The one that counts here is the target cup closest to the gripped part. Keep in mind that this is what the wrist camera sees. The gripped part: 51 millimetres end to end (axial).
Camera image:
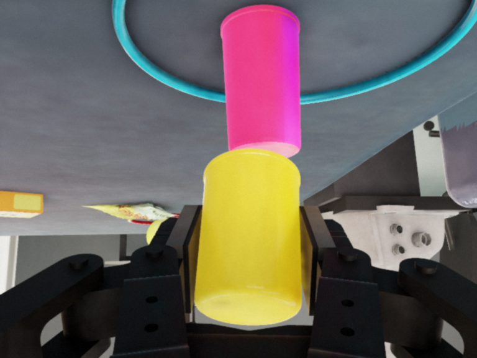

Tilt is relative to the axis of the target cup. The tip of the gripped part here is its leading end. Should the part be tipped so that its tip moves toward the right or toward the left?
Its tip should move toward the left.
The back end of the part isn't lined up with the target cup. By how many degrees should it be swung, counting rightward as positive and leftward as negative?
+3°
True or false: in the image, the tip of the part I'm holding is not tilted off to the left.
True
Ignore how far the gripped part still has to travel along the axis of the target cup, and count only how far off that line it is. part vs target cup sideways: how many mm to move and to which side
5.5 mm, right
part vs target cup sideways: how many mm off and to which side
5.5 mm, left
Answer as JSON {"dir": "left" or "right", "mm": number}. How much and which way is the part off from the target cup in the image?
{"dir": "left", "mm": 5.5}
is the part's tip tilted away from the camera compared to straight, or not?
yes
